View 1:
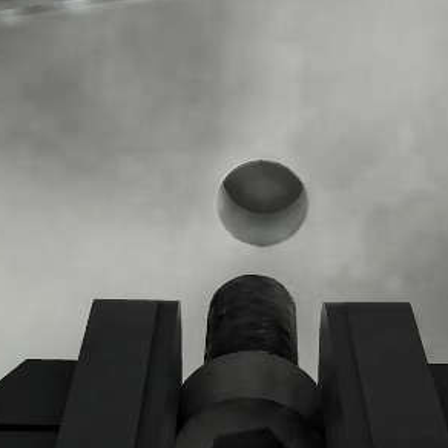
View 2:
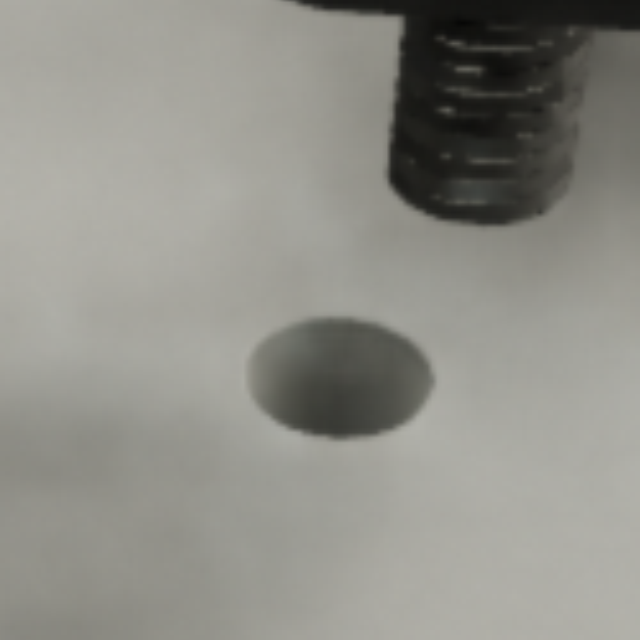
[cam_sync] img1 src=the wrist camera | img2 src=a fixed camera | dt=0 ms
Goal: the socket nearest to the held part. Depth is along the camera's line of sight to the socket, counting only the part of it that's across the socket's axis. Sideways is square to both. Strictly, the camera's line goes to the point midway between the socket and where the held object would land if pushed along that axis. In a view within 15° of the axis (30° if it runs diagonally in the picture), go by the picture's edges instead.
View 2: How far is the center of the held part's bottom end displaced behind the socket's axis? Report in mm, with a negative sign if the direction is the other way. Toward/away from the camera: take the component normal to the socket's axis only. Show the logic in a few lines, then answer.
View 2: leading end at (478, 179), socket at (337, 375)
View 1: leading end at (252, 313), socket at (261, 203)
Let g be the gap along the axis, d the offset away from view 2's camera, and s the offset to the right in view 2
s ≈ 5.7 mm
In view 2 it looks 9.9 mm out along the axis: 0.73 g + 0.68 d - 0.01 s = 9.9
In view 1 it looks -0.1 mm across the axis (right is positive): 1.0 d + 0.09 s = -0.1
Solving: g = 14.2 mm, d = -0.6 mm
So: -0.6
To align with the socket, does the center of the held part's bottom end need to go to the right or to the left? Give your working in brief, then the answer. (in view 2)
Leading end at (478, 179), socket at (337, 375)
Gap along the axis ≈ 14.2 mm
Pushed straight in, it lands at (456, 393)
Its miss has a component of 120.1 px to the right
Scale that way ≈ 21.08 px/mm
Offset = 120.1 / 21.08 = 5.7 mm
So: left
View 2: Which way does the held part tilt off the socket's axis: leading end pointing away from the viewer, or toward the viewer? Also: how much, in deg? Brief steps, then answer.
If it were straight, the held part would be seen about 50° from end-on
It's seen about 52° from end-on
Its back end leans 52 - 50 = 2° away from the viewer, so its leading end points toward the viewer
So: toward, 2°
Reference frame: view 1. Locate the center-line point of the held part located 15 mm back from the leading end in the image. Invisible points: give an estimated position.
(250, 389)
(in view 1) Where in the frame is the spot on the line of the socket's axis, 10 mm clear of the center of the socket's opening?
(258, 240)
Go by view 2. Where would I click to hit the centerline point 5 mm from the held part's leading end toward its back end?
(488, 97)
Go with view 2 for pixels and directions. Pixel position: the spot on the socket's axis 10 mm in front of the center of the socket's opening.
(347, 229)
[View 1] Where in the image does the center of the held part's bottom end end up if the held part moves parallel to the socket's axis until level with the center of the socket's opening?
(256, 256)
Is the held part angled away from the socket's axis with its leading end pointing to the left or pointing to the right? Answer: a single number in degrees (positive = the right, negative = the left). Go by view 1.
-1
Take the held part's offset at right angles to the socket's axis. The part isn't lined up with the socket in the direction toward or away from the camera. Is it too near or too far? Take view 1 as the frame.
Too far
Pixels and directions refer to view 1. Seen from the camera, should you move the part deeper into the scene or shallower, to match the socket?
Shallower
